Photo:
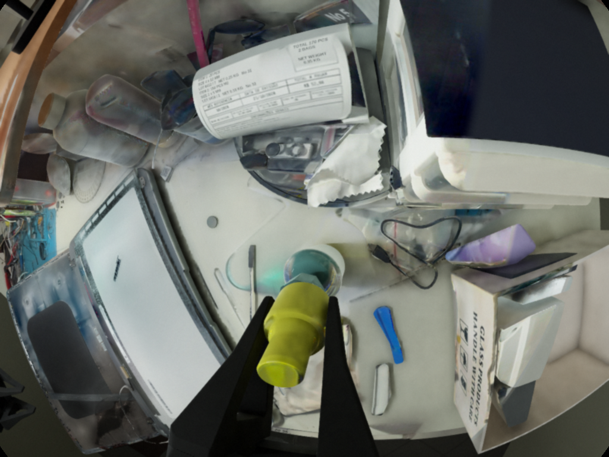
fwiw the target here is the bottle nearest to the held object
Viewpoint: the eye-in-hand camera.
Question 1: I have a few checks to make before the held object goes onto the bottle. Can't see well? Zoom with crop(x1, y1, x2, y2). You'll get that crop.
crop(210, 270, 370, 430)
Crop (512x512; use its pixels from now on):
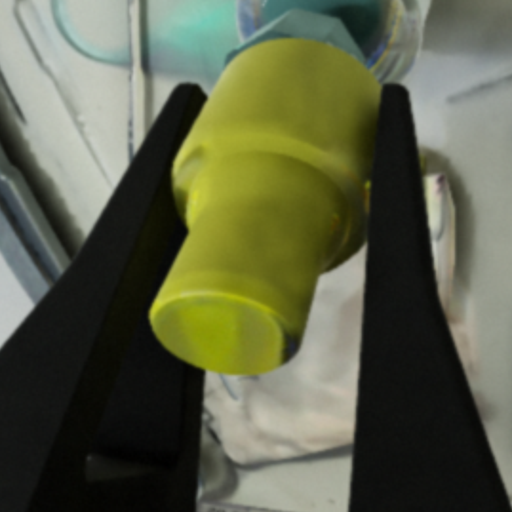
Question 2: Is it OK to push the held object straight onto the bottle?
Not yet. Tilt the held object's tail end 15 degrees toward the top of the picture, pivoting on its leading end. Shift the held object 5.6 mm to the left. Then slide it straight on.
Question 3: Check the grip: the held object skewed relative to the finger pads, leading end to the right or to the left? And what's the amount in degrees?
0 degrees
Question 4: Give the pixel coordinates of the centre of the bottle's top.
x=282, y=96
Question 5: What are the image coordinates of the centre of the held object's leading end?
x=303, y=115
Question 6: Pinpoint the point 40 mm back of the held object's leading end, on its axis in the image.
x=241, y=287
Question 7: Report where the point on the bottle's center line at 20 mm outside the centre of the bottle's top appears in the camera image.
x=253, y=132
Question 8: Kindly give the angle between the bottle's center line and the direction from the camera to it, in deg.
20 degrees
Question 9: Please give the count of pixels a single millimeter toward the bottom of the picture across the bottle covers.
5.6
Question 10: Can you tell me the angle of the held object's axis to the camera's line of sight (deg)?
34 degrees
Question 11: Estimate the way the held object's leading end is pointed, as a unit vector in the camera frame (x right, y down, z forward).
[0.18, -0.26, 0.95]
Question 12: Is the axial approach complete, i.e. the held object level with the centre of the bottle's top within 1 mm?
No
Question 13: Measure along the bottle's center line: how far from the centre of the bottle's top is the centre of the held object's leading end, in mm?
10.2 mm
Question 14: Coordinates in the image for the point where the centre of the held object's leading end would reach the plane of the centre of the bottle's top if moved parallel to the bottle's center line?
x=314, y=97
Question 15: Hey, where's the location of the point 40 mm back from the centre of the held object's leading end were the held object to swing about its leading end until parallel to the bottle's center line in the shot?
x=237, y=215
